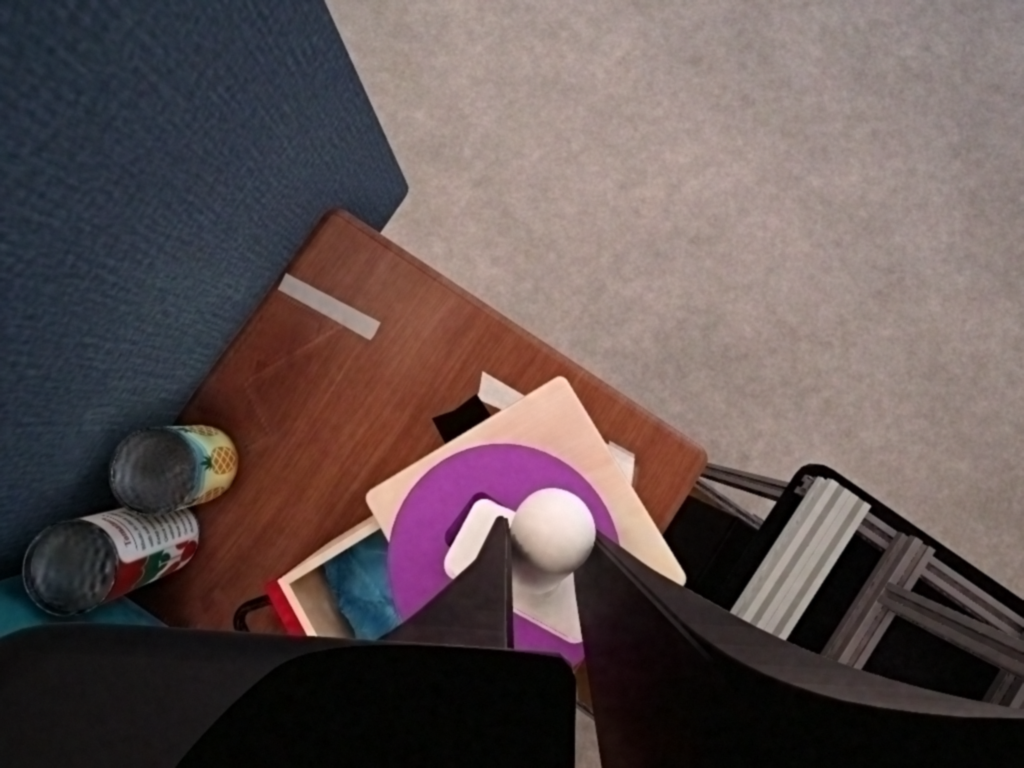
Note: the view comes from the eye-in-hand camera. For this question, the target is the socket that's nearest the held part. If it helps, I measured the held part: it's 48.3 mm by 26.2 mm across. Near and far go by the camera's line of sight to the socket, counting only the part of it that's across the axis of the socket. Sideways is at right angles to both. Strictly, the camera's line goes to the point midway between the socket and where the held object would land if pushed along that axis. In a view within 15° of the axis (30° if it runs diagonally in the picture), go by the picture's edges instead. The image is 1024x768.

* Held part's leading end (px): [525, 569]
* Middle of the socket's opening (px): [508, 546]
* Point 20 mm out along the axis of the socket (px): [514, 531]
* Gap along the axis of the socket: 41 mm
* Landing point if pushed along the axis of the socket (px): [509, 596]
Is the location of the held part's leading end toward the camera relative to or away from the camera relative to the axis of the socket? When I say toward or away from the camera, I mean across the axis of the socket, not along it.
Toward
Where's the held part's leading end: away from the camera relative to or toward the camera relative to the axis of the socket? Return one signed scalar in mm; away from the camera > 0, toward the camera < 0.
-17
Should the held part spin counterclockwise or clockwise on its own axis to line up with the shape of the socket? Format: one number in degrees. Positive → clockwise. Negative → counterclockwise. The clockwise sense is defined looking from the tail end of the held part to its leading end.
7.8
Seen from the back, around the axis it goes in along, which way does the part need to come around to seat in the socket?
Clockwise
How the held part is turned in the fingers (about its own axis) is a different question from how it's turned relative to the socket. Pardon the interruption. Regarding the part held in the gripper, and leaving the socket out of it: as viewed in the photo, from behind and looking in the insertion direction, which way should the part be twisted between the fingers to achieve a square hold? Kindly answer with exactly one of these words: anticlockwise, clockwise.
anticlockwise
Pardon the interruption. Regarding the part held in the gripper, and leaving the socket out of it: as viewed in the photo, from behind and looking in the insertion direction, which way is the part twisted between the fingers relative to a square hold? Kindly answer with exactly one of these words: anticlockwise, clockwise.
clockwise
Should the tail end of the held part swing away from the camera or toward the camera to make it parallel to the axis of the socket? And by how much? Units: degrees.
2.6° away
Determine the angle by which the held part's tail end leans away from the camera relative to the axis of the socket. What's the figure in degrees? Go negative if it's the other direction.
-2.6
